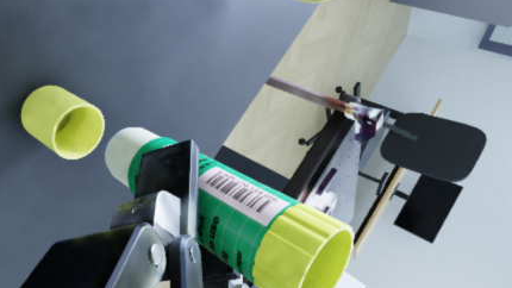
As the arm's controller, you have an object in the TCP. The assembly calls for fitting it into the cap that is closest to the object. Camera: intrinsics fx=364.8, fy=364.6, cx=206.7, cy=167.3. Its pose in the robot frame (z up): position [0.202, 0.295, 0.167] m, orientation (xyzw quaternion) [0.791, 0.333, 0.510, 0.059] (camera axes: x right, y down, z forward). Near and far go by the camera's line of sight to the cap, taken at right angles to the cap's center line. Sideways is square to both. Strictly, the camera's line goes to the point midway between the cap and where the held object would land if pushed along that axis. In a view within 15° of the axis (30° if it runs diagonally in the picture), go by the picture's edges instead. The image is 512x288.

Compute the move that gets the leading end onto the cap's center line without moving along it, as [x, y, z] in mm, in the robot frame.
[-4.5, -5.4, 0.0]

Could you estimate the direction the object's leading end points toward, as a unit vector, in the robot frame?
[0.22, 0.04, -0.98]

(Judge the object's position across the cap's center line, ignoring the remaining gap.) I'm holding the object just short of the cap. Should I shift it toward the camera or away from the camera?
I should shift it toward the camera.

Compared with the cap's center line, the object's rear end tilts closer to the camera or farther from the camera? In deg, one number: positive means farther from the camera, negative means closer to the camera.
-13

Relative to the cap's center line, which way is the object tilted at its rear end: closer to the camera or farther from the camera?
closer
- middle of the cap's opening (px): (79, 132)
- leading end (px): (127, 151)
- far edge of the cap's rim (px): (96, 142)
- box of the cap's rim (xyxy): [55, 106, 102, 157]
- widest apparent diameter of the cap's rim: 55 px
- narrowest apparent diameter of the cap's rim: 42 px
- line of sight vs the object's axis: 37°
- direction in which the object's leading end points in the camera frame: [-0.67, -0.35, 0.65]
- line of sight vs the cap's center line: 43°
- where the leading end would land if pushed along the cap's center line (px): (91, 129)
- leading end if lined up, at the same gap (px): (116, 155)
